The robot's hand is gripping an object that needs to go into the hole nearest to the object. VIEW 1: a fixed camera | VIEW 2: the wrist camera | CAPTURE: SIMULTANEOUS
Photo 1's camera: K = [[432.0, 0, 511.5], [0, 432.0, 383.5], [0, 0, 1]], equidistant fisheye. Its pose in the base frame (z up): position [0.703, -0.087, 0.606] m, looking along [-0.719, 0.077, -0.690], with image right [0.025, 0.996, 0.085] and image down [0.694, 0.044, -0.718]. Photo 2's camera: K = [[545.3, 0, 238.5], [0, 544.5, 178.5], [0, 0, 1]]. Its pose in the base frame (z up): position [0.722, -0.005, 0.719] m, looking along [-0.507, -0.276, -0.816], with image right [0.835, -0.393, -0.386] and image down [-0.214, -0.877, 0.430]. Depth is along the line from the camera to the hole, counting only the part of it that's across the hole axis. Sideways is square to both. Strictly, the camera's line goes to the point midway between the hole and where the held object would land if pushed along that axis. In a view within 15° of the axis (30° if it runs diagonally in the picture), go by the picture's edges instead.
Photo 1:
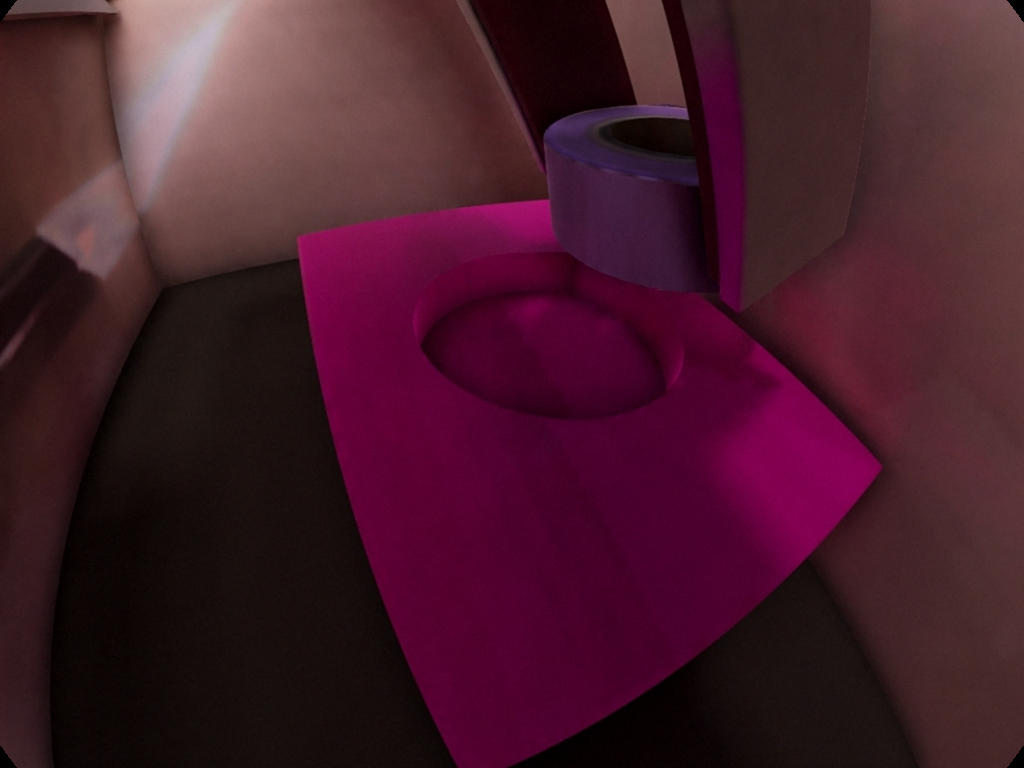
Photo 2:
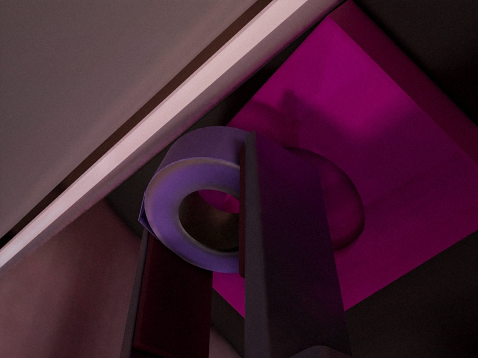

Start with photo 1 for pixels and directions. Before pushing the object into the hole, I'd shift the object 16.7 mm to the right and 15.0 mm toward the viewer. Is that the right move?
No. That move goes the wrong way. Swing the object's rear end 10.0° to the right and 8.5° away from the viewer, pivoting on its leading end. Move the object 16.7 mm to the left and 15.0 mm toward the viewer. Then push it straight in.
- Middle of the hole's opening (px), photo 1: [554, 310]
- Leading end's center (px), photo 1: [670, 218]
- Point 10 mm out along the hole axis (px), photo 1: [562, 261]
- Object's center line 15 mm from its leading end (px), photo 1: [676, 142]
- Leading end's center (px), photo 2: [224, 185]
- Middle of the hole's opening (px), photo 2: [289, 210]
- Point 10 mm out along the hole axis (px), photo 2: [280, 225]
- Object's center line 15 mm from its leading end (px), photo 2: [212, 215]
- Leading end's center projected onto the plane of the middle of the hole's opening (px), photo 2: [244, 163]
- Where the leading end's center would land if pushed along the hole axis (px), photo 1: [648, 294]

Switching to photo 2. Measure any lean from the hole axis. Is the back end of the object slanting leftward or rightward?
It slants rightward.

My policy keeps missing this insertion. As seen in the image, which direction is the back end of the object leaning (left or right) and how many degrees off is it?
Right, 12.8 degrees

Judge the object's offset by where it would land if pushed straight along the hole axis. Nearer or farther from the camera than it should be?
nearer

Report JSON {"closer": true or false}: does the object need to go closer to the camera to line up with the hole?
{"closer": false}
